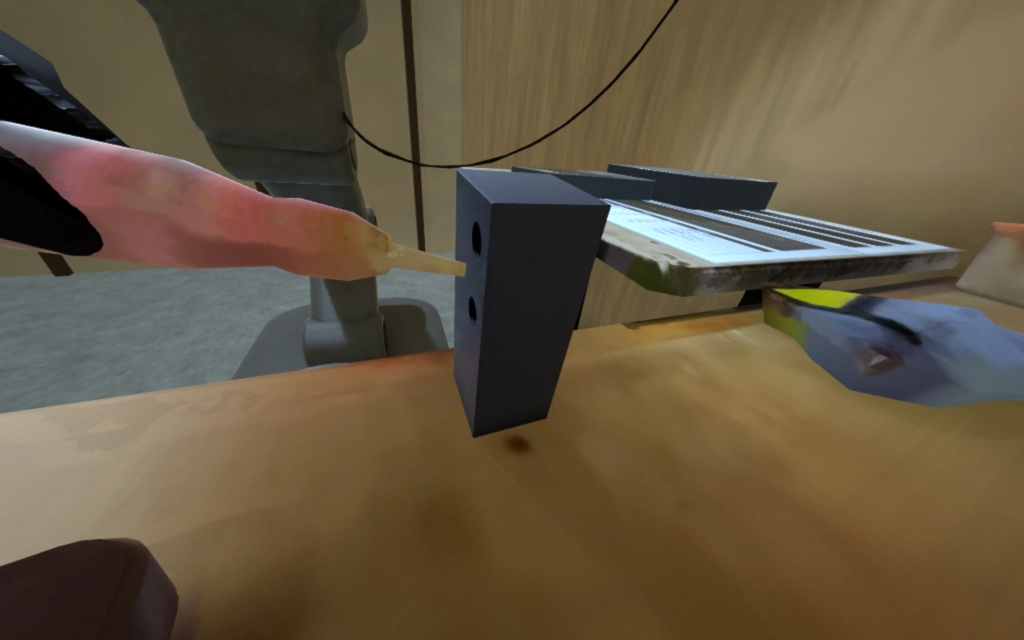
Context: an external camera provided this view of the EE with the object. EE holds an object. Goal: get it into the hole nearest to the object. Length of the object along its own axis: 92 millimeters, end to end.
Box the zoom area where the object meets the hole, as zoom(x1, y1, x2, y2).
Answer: zoom(360, 190, 540, 370)
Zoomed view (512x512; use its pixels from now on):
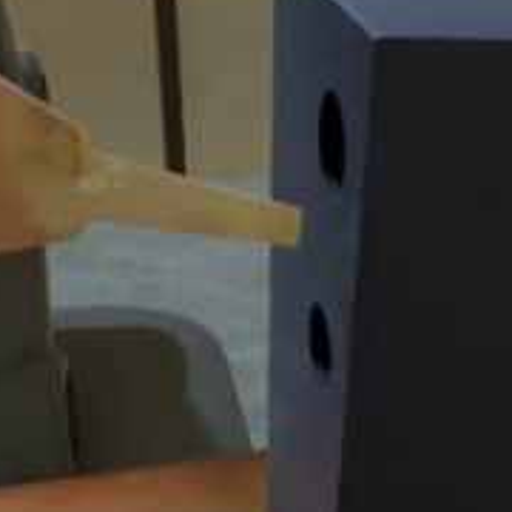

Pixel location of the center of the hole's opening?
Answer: (331, 144)

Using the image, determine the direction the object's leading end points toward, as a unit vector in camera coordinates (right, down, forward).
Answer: [0.96, 0.12, 0.25]

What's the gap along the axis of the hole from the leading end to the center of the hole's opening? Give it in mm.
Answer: 3 mm

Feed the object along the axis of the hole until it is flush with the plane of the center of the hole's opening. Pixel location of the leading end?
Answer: (331, 225)

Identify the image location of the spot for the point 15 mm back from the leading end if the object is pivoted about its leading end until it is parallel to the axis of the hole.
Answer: (129, 237)

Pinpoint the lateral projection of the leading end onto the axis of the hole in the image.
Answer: (298, 145)

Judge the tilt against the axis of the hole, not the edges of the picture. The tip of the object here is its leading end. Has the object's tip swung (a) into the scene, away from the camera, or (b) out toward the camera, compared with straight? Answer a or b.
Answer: b

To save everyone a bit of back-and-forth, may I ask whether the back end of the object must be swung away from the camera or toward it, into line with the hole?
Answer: Toward

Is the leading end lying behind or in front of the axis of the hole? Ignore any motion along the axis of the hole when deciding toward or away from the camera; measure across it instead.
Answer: Behind

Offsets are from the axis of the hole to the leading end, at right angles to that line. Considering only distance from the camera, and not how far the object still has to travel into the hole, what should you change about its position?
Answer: Move it closer to the camera
